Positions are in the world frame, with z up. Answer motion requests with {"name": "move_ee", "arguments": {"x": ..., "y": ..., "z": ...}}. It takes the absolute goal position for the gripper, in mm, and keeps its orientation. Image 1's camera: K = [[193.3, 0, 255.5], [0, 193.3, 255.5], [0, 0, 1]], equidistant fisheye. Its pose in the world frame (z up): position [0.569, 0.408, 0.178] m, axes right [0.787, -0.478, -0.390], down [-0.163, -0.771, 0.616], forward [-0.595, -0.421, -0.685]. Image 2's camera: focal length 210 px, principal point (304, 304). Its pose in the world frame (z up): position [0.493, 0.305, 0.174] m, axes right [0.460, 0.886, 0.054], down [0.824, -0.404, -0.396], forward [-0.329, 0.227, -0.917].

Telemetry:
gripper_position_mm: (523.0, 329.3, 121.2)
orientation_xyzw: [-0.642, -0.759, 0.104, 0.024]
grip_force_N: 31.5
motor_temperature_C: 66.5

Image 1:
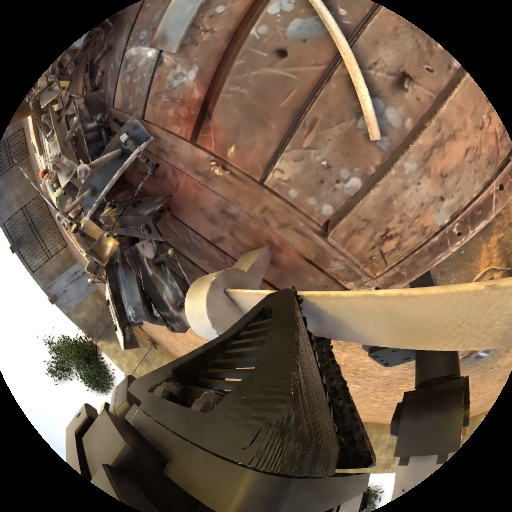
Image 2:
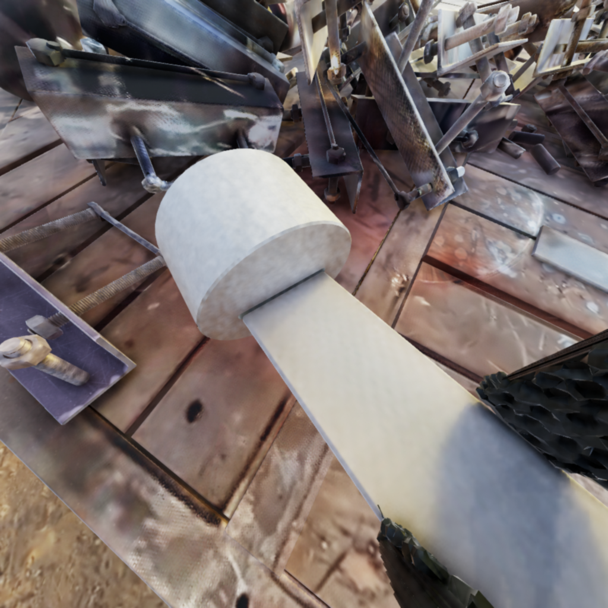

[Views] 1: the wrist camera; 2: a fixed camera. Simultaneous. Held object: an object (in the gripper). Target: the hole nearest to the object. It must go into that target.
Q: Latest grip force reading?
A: 31.5 N
